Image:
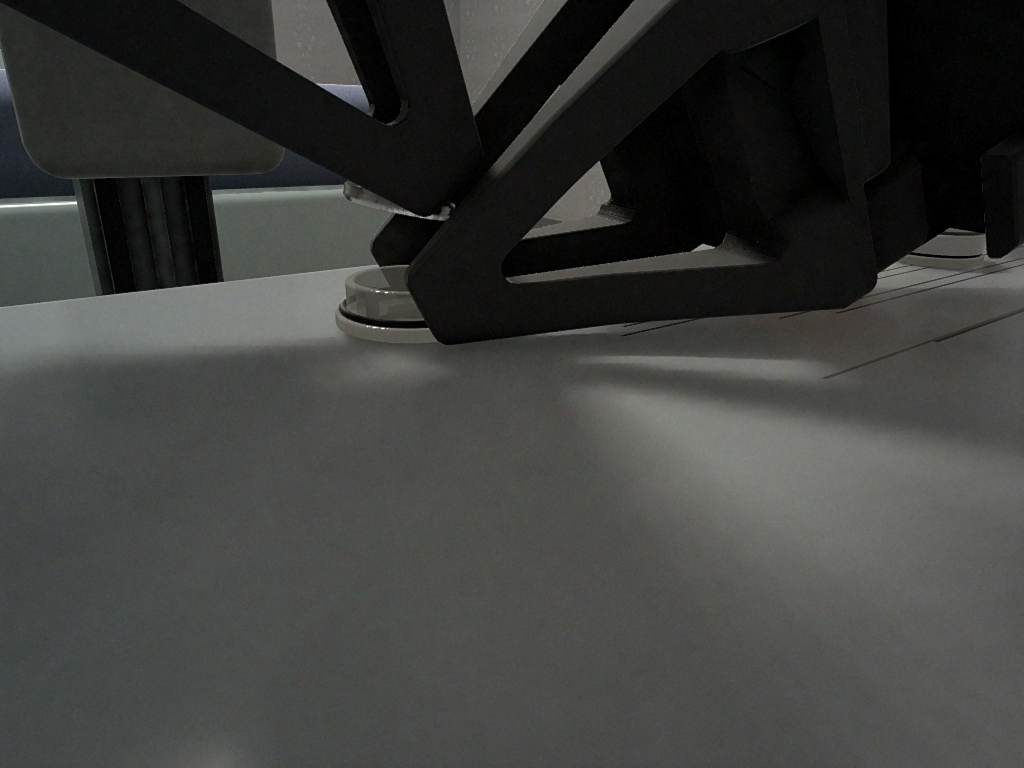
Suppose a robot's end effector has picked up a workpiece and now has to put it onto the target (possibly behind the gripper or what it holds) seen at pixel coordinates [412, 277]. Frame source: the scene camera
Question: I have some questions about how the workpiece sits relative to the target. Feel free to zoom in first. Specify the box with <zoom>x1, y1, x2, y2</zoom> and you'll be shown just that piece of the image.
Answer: <zoom>270, 110, 550, 390</zoom>
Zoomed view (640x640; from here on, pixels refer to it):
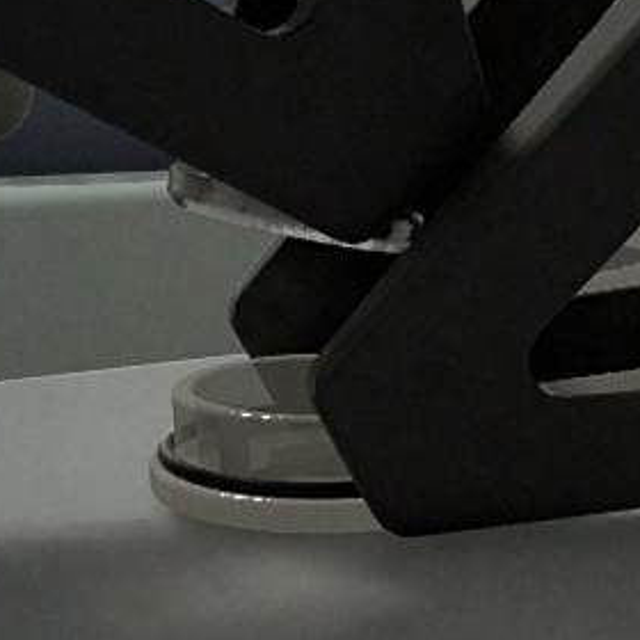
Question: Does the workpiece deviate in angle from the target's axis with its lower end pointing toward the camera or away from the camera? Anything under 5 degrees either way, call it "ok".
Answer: ok
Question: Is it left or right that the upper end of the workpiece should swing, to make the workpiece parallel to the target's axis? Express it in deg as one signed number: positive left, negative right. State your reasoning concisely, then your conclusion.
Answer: Lower end at x=293, y=227
10 mm back along its center line: x=314, y=97
If it were straight, that would be at x=288, y=94
The difference has a component of 26.0 px right
At about 13.06 px/mm, that's 26.0 / 13.06 = 2.0 mm
Its upper end leans asin(2.0 / 10) = 12° that way, so its lower end points left
Final answer: 12
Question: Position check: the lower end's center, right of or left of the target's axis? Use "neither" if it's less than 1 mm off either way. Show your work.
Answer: Lower end at x=293, y=227, target at x=326, y=382
Gap along the axis ≈ 12.7 mm
Pushed straight on, it lands at x=299, y=384
Its miss has a component of 27.5 px left
Scale that way ≈ 12.21 px/mm
Offset = 27.5 / 12.21 = 2.3 mm
Final answer: Left
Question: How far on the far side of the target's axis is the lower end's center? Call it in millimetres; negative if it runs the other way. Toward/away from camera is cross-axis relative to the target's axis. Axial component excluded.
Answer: -0.5
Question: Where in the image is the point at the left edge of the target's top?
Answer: x=170, y=384
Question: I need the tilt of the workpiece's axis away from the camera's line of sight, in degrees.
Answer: 86
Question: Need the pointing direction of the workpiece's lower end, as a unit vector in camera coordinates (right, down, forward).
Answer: [-0.21, 0.94, 0.28]
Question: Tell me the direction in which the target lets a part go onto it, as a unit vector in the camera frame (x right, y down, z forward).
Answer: [-0.02, 0.93, 0.37]
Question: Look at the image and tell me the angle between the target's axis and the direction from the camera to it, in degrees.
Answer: 77
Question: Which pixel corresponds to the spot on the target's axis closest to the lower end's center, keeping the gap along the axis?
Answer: x=321, y=226
